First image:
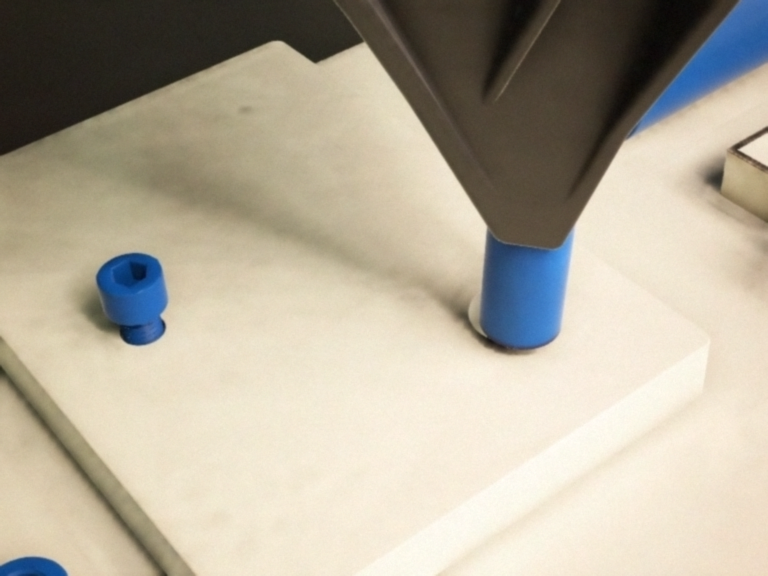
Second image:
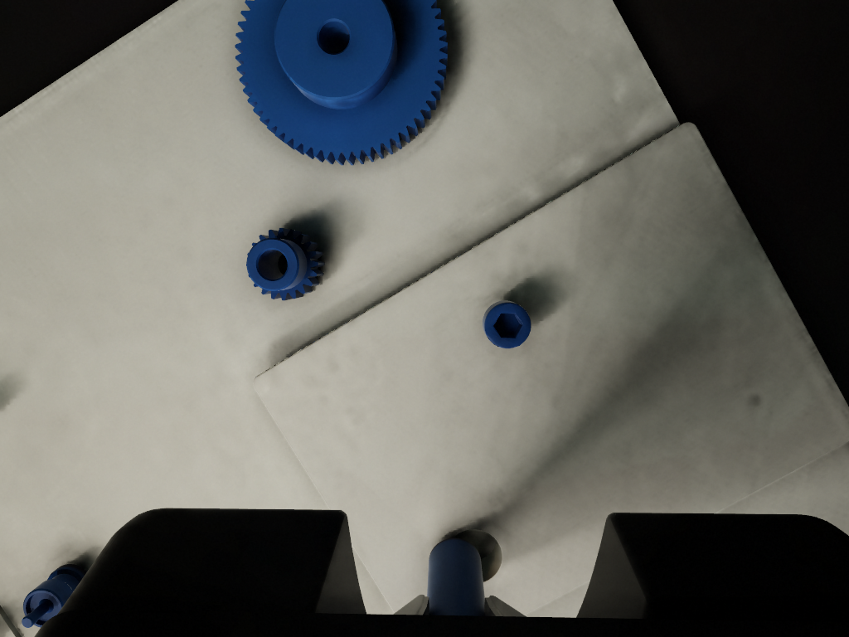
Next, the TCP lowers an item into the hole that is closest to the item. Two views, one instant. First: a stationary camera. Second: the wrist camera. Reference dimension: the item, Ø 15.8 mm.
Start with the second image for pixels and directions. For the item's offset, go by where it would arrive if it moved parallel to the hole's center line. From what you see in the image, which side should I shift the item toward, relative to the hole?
The right
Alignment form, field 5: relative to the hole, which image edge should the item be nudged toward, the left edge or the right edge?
Right edge
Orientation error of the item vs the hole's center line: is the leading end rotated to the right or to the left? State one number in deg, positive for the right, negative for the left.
1
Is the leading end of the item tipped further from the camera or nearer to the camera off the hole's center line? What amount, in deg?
nearer, 4 degrees
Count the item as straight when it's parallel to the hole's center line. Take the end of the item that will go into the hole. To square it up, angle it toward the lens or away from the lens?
Away from the lens
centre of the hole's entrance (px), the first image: (512, 312)
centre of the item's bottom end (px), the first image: (519, 323)
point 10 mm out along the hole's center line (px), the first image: (513, 273)
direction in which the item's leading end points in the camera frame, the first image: [-0.02, 0.75, 0.66]
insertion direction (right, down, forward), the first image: [0.05, 0.75, 0.66]
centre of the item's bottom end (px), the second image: (454, 561)
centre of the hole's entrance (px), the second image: (473, 556)
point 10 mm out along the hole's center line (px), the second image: (475, 573)
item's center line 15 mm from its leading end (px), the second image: (455, 591)
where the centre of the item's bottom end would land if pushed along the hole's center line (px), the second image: (454, 557)
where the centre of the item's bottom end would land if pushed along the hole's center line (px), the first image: (519, 332)
